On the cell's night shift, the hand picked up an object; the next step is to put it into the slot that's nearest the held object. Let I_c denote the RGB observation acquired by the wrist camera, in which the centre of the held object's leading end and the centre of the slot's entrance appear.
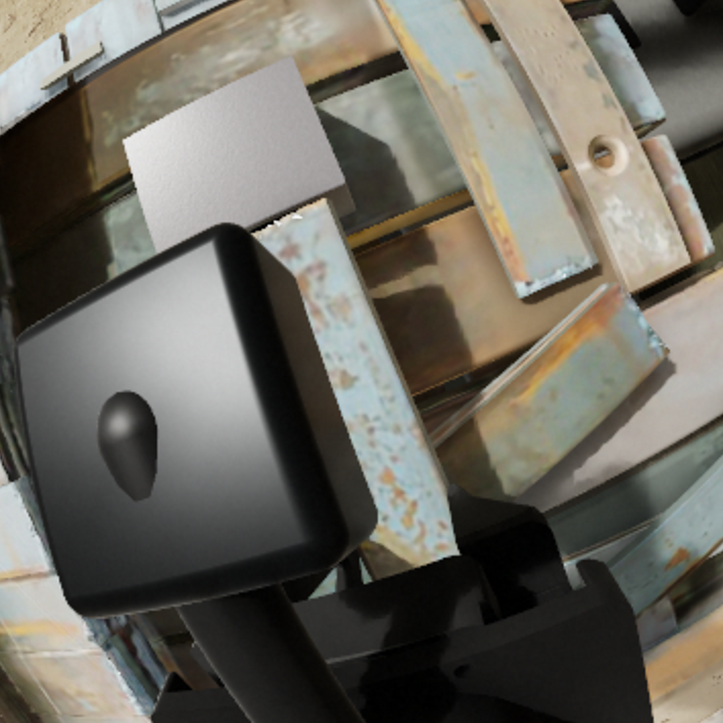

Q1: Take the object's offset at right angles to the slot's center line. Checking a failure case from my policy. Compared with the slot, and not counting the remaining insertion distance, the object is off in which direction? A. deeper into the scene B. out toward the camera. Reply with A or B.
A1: B

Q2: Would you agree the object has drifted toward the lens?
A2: Yes

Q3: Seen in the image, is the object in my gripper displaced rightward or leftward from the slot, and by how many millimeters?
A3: Rightward, 4.5 mm

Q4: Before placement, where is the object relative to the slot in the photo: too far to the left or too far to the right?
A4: It's too far to the right.

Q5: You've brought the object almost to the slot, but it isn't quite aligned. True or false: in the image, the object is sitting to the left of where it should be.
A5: False
